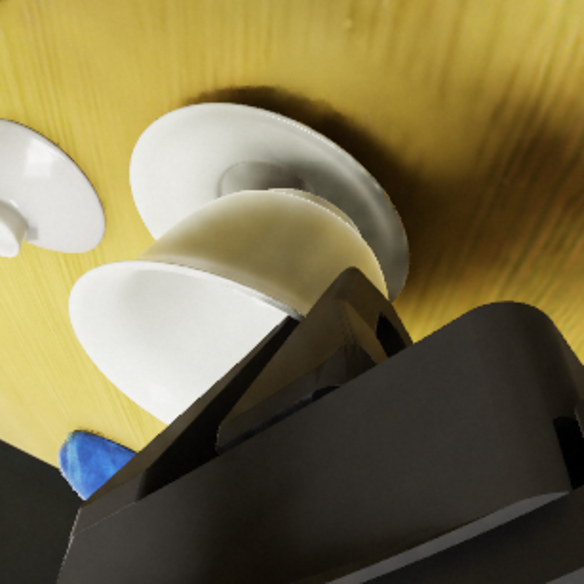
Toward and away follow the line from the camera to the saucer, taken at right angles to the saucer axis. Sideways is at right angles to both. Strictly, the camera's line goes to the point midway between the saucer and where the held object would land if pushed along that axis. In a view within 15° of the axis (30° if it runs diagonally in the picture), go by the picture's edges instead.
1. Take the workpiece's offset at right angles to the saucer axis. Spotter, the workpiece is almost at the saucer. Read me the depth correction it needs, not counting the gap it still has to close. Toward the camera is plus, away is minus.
-15 mm

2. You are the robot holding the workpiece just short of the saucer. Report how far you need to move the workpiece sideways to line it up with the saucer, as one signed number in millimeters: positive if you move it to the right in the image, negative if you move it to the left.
-12 mm

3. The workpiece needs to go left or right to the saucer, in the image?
Left

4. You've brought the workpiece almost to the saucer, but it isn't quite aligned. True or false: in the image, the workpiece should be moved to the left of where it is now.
True
